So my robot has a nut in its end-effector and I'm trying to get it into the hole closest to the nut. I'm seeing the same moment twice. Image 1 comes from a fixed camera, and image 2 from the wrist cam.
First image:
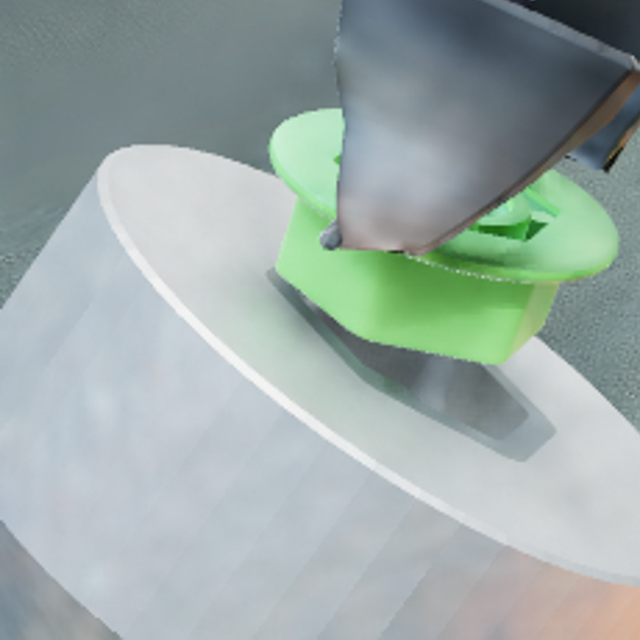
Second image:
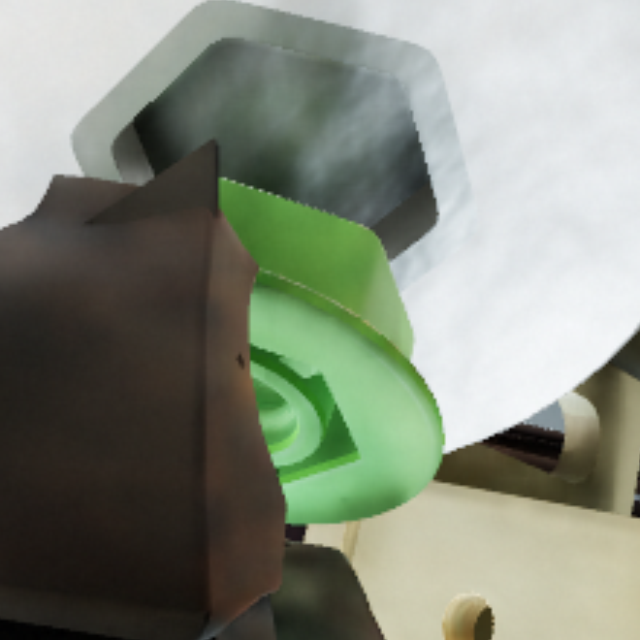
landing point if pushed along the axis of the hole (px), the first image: [377, 346]
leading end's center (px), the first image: [411, 298]
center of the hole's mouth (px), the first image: [415, 353]
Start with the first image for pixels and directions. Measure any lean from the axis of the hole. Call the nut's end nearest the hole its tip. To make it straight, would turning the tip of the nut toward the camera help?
Yes
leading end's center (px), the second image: [259, 286]
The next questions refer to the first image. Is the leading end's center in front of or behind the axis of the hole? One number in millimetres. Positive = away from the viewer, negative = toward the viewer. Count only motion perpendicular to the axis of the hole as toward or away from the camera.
-5.4
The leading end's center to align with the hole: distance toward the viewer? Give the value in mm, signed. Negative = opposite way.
-5.4
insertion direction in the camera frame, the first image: [-0.59, 0.80, 0.11]
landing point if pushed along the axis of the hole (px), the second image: [265, 244]
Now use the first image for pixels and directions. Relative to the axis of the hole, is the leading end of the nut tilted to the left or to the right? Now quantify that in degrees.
right, 15°
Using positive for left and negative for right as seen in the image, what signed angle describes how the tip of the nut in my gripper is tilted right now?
-15°
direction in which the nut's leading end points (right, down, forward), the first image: [-0.35, 0.90, 0.27]
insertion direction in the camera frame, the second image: [0.08, -0.57, 0.82]
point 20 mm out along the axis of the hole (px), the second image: [256, 341]
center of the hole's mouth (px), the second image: [276, 184]
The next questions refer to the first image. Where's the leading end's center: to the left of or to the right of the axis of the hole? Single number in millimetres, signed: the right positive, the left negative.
-3.4
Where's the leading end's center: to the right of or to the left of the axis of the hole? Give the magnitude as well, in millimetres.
left, 3.4 mm
